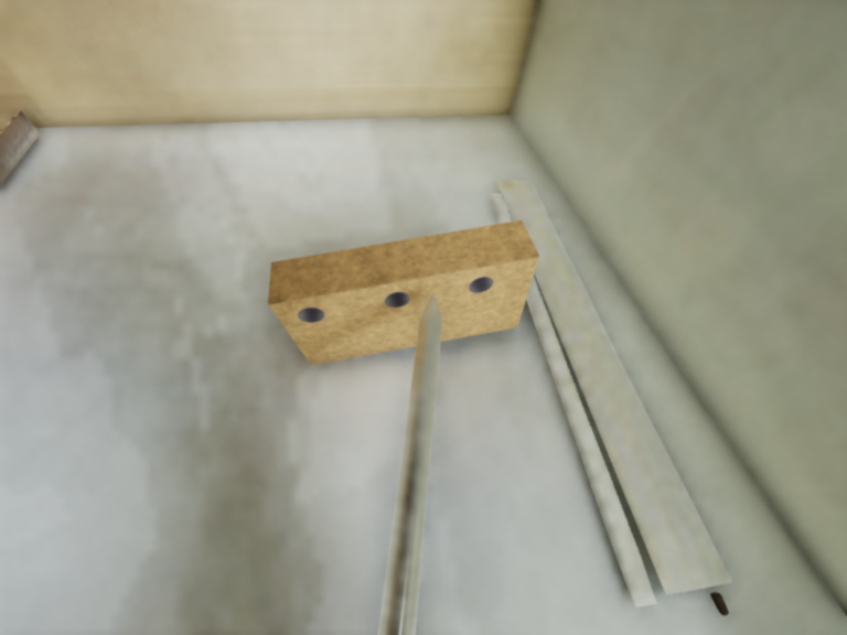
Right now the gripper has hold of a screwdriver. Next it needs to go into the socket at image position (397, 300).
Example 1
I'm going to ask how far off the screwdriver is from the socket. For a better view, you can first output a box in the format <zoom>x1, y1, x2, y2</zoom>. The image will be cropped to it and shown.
<zoom>330, 230, 540, 440</zoom>
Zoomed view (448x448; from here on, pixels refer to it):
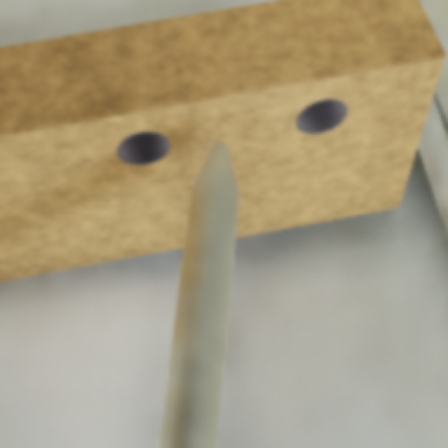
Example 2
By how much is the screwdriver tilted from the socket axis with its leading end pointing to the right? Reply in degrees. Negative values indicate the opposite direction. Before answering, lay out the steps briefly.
Leading end at (220, 146)
30 mm back along its center line: (199, 350)
If it were straight, that would be at (270, 349)
The difference has a component of 70.1 px to the left
At about 8.66 px/mm, that's 70.1 / 8.66 = 8.1 mm
Its back end leans asin(8.1 / 30) = 16° that way, so its leading end points to the right
Answer: 16
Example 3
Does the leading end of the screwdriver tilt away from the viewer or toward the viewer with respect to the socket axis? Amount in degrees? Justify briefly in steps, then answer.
If it were straight, the screwdriver would be seen about 54° from end-on
It's seen about 52° from end-on
Its back end leans 54 - 52 = 2° toward the viewer, so its leading end points away from the viewer
Answer: 2 deg away
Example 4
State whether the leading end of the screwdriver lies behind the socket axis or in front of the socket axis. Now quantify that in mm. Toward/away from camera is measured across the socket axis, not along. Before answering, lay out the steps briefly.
Leading end at (220, 146), socket at (143, 148)
Gap along the axis ≈ 6.8 mm
Pushed straight in, it lands at (211, 108)
Its miss has a component of 25.4 px toward the viewer
Scale that way ≈ 4.29 px/mm
Offset = 25.4 / 4.29 = 5.9 mm
Answer: 5.9 mm in front
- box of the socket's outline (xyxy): [119, 133, 168, 163]
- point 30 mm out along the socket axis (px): (176, 334)
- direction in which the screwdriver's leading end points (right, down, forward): [0.10, -0.81, 0.58]
